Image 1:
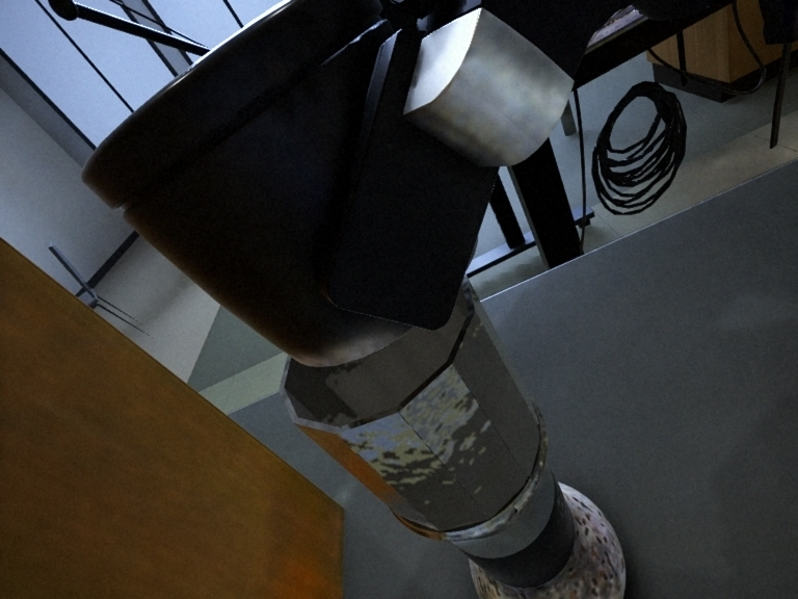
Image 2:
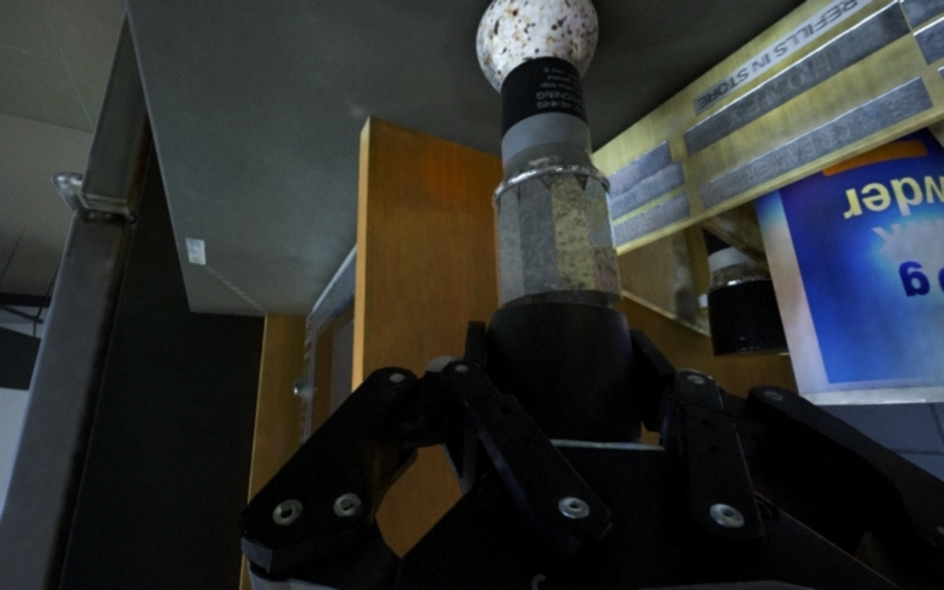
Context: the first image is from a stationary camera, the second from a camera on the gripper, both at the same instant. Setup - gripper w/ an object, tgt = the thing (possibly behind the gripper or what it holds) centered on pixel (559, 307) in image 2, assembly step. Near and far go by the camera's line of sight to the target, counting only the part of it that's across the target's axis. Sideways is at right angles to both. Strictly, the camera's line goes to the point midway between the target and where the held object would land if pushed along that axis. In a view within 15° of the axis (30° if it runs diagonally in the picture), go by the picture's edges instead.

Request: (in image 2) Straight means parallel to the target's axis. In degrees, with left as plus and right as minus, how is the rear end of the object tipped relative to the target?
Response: +5°

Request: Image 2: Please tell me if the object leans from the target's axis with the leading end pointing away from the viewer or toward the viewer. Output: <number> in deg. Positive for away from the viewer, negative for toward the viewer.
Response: 0

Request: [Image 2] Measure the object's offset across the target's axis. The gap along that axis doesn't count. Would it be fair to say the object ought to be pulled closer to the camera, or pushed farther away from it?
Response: pushed

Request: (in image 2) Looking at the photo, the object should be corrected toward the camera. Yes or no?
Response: No

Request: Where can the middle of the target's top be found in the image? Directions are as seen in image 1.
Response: [370, 332]

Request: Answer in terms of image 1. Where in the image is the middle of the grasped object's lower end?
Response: [378, 281]

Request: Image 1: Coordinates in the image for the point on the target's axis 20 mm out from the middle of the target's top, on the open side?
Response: [321, 267]

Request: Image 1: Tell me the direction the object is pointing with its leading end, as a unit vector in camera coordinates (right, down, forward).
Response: [0.53, 0.70, 0.49]

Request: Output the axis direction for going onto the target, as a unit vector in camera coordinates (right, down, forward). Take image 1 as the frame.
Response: [0.46, 0.69, 0.56]

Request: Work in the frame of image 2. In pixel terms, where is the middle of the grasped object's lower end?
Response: [555, 317]

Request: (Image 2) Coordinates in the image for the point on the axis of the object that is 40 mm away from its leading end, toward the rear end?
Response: [556, 425]

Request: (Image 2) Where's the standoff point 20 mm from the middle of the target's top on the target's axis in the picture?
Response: [564, 355]

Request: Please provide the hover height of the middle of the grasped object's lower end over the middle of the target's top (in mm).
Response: 6.2 mm

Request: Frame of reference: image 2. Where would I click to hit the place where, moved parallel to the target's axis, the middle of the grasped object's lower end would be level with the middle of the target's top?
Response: [554, 301]

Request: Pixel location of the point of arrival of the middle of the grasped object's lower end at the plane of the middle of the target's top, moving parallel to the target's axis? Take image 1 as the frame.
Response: [391, 299]

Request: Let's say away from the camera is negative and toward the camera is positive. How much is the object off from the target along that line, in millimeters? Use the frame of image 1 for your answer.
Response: -5.7 mm
